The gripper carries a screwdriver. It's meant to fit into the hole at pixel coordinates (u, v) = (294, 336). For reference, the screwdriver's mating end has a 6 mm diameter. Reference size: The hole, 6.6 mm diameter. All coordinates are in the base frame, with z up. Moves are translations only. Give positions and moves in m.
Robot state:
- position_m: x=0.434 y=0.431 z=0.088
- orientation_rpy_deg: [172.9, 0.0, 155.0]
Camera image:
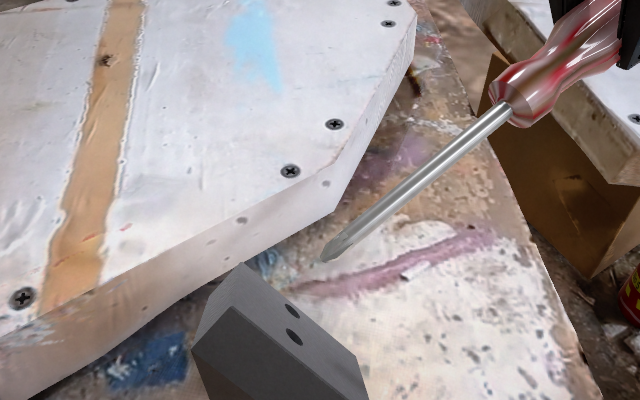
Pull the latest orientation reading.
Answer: [172.9, 0.0, 155.0]
